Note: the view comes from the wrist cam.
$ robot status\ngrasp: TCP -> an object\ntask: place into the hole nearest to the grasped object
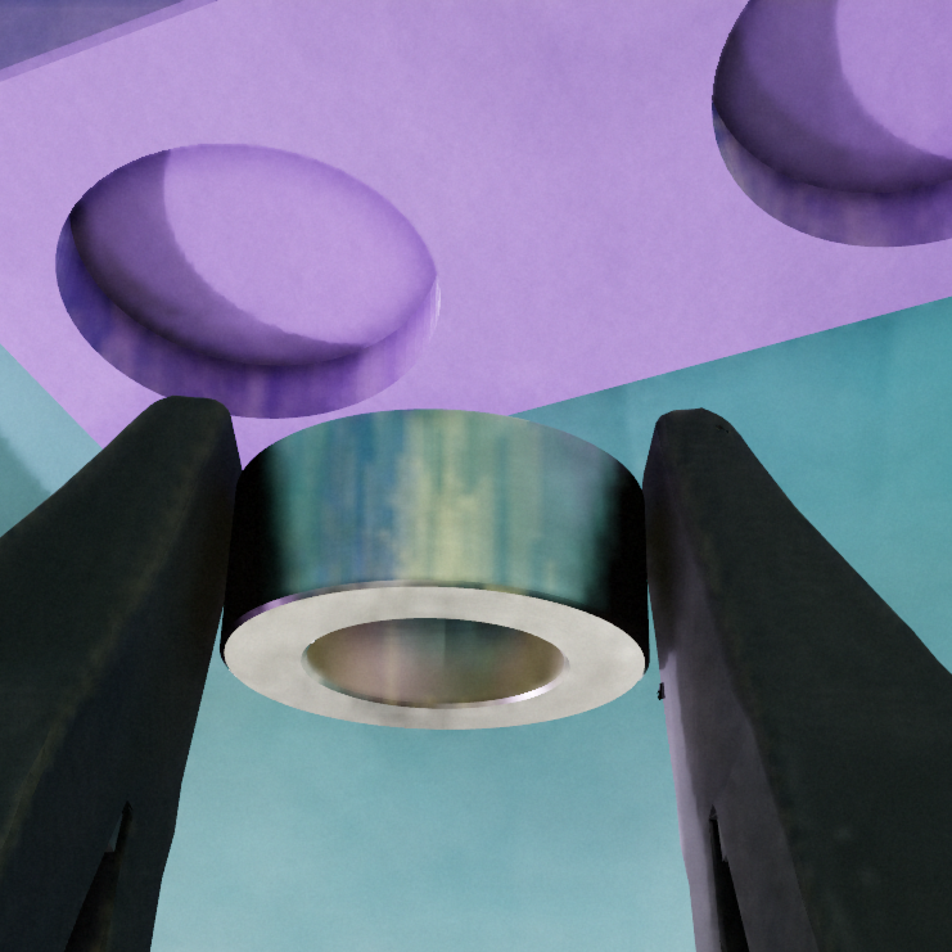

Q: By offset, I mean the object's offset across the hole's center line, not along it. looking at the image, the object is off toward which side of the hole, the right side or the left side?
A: the right side
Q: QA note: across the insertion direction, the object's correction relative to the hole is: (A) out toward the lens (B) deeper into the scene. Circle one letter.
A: B
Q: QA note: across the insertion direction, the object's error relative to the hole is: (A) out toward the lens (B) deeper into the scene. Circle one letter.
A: A
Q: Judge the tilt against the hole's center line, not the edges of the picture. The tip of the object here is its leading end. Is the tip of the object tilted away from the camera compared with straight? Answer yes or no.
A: no
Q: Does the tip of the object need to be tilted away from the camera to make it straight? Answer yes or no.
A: yes
